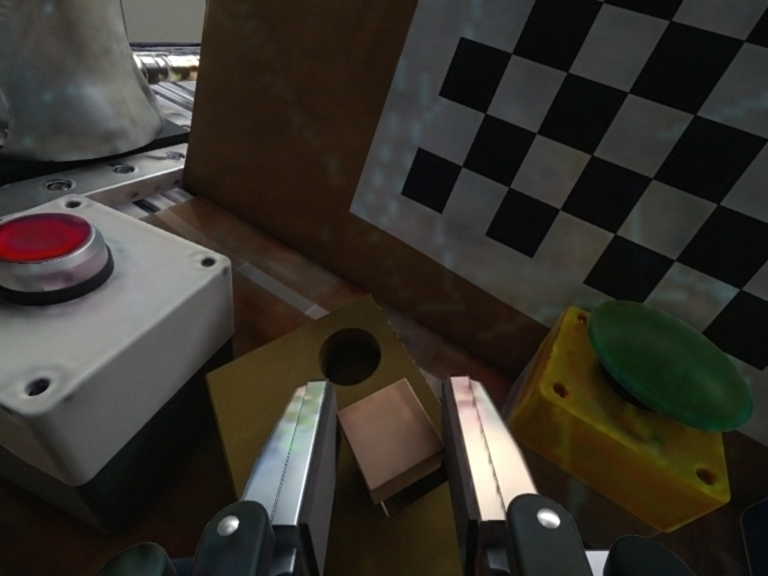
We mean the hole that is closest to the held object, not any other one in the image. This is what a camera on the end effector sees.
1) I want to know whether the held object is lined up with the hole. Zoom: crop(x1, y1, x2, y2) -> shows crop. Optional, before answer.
crop(280, 340, 480, 540)
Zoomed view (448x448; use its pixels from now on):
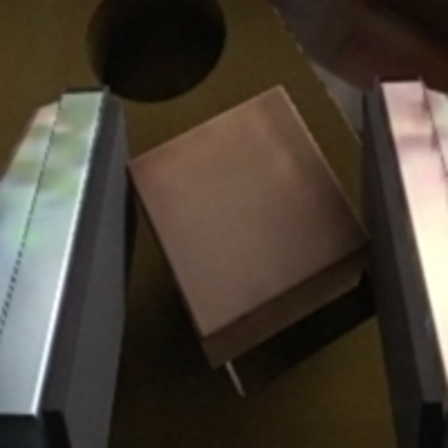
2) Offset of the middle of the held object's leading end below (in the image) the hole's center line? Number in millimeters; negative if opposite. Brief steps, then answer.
Leading end at (249, 248), hole at (276, 265)
Gap along the axis ≈ 4.8 mm
Pushed straight in, it lands at (252, 258)
Its miss has a component of 7.5 px up in the image
Scale that way ≈ 8.43 px/mm
Offset = 7.5 / 8.43 = 0.9 mm
Final answer: -0.9
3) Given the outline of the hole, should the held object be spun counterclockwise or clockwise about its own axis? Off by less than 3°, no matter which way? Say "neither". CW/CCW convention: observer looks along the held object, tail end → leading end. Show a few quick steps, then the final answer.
Across its leading end, its midline runs from (176, 289) to (318, 210)
Matched to the hole, that would run from (177, 289) to (317, 209)
So it's rolled about 1° clockwise
Final answer: neither
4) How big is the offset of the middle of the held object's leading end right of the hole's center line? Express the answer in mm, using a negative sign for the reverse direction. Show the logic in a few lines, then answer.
Leading end at (249, 248), hole at (276, 265)
Gap along the axis ≈ 4.8 mm
Pushed straight in, it lands at (252, 258)
Its miss has a component of 24.0 px left
Scale that way ≈ 7.9 px/mm
Offset = 24.0 / 7.9 = 3.0 mm
Final answer: -3.0
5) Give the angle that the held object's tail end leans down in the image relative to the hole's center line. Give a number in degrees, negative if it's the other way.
0
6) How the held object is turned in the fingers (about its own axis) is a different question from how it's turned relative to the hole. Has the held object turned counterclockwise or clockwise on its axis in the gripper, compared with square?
counterclockwise
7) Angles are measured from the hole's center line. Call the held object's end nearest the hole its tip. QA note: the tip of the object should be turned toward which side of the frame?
Right
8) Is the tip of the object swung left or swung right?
It's swung left.
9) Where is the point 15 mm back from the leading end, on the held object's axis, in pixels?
(245, 213)
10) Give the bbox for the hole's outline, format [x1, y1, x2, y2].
[164, 149, 397, 398]
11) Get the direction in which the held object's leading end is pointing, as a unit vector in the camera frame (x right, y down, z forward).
[0.04, 0.59, 0.81]
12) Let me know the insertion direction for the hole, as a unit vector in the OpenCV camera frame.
[0.11, 0.59, 0.80]
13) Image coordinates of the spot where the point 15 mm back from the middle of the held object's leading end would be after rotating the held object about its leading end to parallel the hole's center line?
(235, 214)
